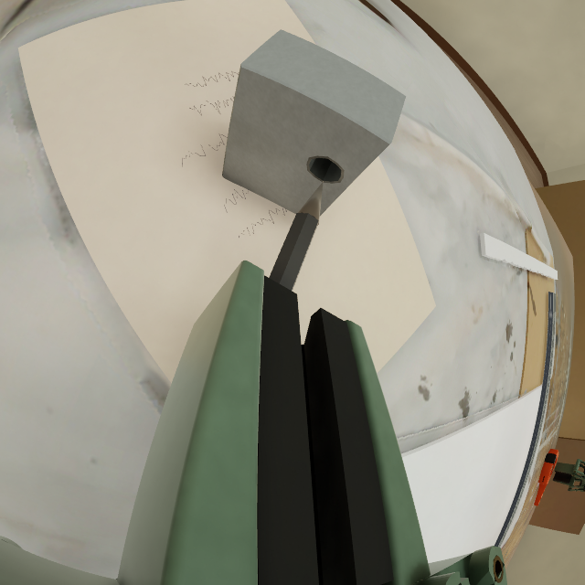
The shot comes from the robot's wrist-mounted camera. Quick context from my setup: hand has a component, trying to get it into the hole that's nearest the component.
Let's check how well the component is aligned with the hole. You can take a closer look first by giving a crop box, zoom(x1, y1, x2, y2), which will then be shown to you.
zoom(260, 160, 400, 300)
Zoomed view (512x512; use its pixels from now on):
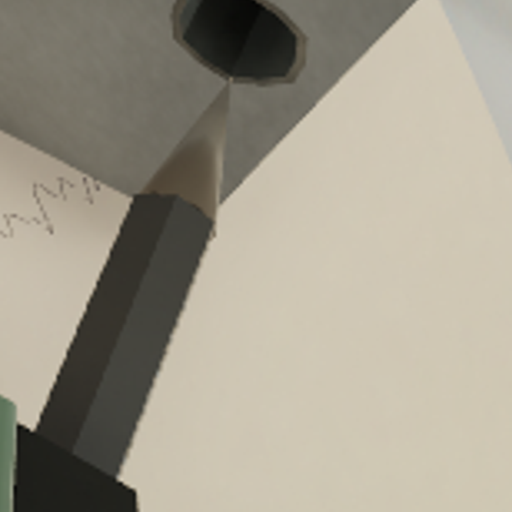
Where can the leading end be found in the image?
(231, 78)
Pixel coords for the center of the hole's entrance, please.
(238, 37)
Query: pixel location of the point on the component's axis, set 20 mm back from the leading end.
(150, 275)
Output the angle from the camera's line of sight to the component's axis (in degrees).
50°
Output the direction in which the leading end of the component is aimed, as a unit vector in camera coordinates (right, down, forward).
[0.34, -0.89, 0.31]
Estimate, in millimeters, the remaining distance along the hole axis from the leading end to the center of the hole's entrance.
3.0 mm
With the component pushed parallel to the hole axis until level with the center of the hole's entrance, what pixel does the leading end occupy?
(243, 52)
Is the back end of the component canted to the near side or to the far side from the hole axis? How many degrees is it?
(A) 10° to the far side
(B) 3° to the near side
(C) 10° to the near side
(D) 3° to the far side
B
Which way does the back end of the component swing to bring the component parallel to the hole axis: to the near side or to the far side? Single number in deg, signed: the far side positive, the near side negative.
3
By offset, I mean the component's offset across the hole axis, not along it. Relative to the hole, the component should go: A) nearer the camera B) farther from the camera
A
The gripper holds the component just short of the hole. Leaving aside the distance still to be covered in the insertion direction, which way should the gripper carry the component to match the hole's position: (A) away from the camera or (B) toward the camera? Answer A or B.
B
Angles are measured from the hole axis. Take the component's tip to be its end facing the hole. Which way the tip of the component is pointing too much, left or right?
It points too much to the left.
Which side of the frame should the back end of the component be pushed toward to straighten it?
Left
